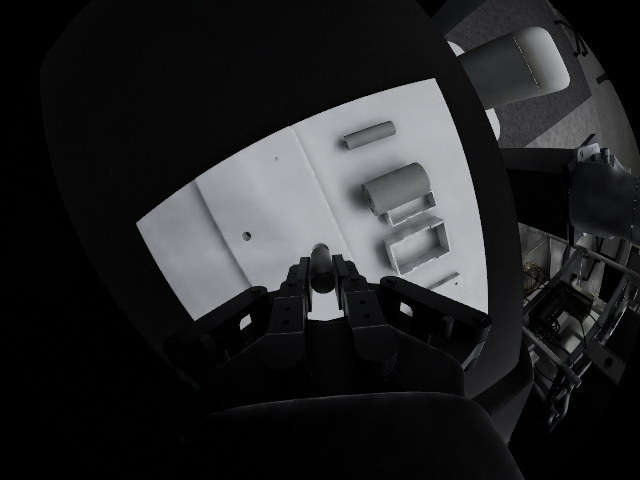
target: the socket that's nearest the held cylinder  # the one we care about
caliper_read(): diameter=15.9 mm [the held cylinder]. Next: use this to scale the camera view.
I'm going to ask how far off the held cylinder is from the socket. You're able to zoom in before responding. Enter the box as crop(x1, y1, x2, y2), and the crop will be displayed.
crop(280, 210, 380, 310)
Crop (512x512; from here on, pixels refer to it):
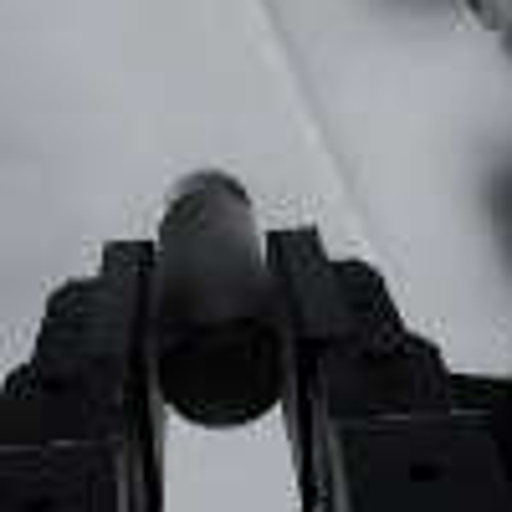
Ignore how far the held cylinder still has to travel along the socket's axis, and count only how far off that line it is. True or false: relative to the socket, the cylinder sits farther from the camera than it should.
False
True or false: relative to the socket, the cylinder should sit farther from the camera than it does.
True
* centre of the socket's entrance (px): [206, 213]
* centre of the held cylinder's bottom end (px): [207, 235]
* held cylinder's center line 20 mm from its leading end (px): [212, 282]
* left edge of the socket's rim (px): [161, 218]
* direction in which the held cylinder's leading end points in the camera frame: [-0.04, -0.28, 0.96]
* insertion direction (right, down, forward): [-0.04, -0.29, 0.96]
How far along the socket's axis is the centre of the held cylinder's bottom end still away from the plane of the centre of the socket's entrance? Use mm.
Can't tell exactly at this size: probably 15 to 38 mm. A closer look would help.
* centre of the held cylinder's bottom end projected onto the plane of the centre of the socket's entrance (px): [201, 176]
